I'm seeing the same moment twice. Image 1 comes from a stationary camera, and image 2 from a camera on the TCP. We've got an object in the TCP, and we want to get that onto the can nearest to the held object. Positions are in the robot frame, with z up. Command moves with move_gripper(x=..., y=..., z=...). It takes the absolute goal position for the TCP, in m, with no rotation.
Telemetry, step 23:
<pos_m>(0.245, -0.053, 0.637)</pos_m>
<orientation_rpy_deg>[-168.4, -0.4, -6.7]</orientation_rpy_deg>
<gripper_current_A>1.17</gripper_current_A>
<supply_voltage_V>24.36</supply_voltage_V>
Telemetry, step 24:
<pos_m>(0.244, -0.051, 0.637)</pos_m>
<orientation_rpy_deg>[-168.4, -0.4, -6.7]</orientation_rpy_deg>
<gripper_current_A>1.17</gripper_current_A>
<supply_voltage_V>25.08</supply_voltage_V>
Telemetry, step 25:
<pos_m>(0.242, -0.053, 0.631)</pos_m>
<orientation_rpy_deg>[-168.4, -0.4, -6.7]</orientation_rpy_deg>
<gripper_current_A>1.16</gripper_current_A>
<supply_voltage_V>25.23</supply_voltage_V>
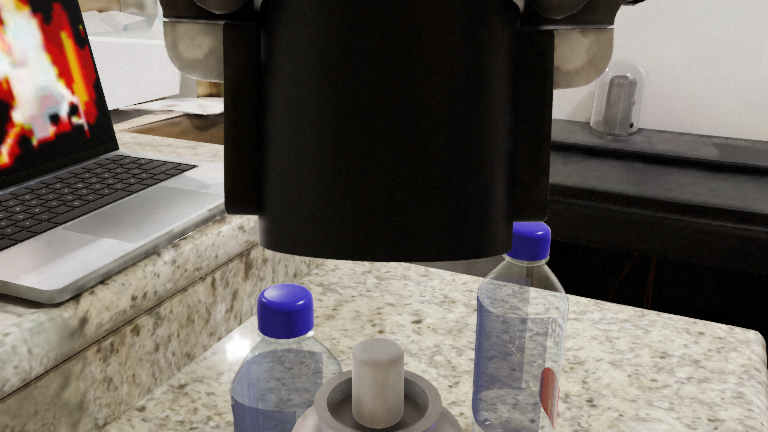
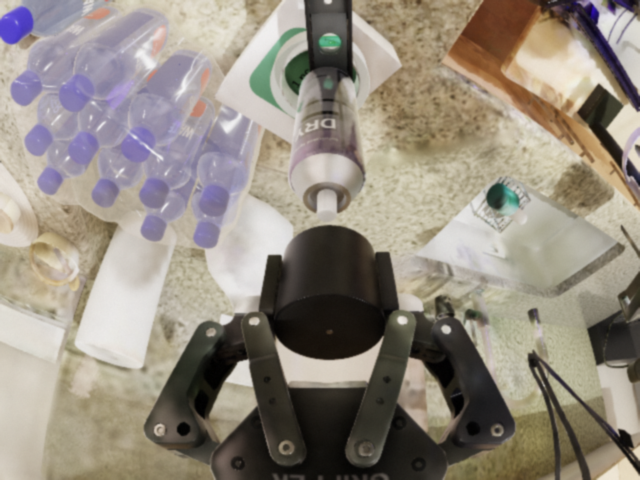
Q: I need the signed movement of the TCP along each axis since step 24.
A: (-0.002, -0.002, -0.006)
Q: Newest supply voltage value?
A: 25.23 V
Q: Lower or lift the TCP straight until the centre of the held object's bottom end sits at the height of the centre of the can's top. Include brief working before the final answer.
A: Now at (0.242, -0.053, 0.631)
Move by (0.000, 0.000, -0.028)
x: 0.242 + 0.000 = 0.242
y: -0.053 + 0.000 = -0.053
z: 0.631 - 0.028 = 0.603
Answer: move_gripper(x=0.242, y=-0.053, z=0.603)
